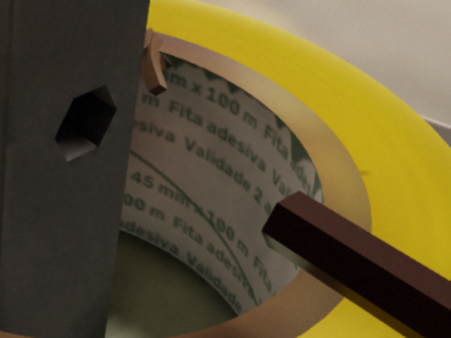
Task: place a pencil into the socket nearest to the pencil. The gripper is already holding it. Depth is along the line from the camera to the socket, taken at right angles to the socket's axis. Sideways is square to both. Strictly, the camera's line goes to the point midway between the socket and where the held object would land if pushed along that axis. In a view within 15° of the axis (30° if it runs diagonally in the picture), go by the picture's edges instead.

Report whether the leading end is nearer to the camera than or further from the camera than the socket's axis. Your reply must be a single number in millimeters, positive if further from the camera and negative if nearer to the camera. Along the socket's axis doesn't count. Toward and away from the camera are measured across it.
-3
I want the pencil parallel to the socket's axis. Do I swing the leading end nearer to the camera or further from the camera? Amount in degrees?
1 degree nearer
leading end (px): (282, 218)
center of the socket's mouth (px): (86, 123)
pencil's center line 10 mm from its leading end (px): (358, 266)
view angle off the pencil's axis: 66 degrees
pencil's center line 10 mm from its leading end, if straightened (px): (359, 266)
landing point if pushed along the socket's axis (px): (88, 94)
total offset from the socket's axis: 5 mm
